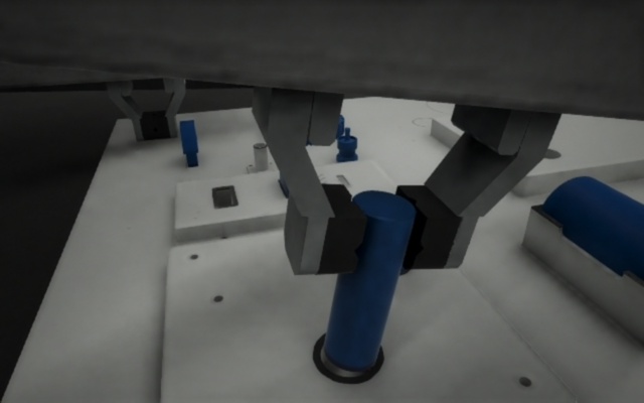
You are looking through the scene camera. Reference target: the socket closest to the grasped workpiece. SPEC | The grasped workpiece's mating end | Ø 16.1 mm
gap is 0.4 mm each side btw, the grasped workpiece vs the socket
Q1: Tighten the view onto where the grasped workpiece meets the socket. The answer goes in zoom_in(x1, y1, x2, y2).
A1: zoom_in(220, 73, 550, 403)
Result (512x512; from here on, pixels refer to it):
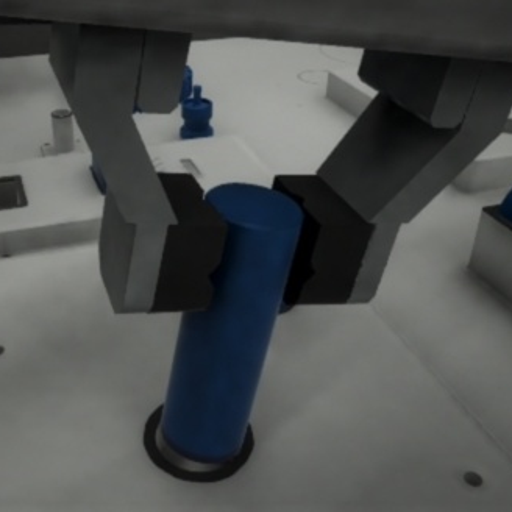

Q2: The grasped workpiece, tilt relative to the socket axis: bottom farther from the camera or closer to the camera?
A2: closer

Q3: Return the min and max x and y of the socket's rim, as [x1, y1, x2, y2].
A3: [156, 405, 242, 471]

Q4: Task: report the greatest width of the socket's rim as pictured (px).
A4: 86

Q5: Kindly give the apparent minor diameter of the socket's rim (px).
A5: 65

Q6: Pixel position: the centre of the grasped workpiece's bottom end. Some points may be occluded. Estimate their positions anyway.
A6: (201,433)

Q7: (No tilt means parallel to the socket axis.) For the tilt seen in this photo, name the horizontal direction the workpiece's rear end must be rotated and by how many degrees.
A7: Left, 9°

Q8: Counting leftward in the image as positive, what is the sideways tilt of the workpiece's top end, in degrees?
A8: -9°

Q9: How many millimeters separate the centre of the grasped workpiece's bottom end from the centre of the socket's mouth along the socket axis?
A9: 4.3 mm

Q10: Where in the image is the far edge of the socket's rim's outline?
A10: (199,404)

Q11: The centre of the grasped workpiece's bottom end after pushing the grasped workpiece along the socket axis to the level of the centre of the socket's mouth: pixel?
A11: (200,449)

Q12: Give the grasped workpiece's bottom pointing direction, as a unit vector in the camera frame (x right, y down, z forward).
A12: [-0.14, 0.89, 0.43]

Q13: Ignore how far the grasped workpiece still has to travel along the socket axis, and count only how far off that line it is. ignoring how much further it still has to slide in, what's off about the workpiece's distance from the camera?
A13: it's too close

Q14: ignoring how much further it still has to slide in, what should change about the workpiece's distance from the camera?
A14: make it farther
